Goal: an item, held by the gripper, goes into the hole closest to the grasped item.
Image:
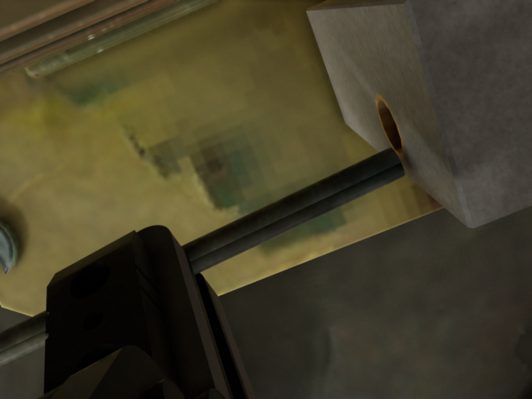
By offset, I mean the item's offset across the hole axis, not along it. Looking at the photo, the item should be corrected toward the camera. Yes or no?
No
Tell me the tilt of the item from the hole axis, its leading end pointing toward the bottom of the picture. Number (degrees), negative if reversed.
-3
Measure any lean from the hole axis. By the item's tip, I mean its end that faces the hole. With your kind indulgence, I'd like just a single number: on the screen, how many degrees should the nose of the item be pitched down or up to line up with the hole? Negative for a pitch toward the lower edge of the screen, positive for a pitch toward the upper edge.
-3°
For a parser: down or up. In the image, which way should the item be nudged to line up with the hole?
up
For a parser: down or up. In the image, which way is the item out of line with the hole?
down
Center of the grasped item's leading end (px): (397, 161)
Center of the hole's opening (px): (389, 126)
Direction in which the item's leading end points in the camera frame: [0.90, -0.43, -0.04]
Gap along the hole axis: 1.7 mm
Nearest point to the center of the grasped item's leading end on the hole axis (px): (381, 130)
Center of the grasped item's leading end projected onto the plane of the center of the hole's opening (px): (405, 158)
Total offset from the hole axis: 6.8 mm
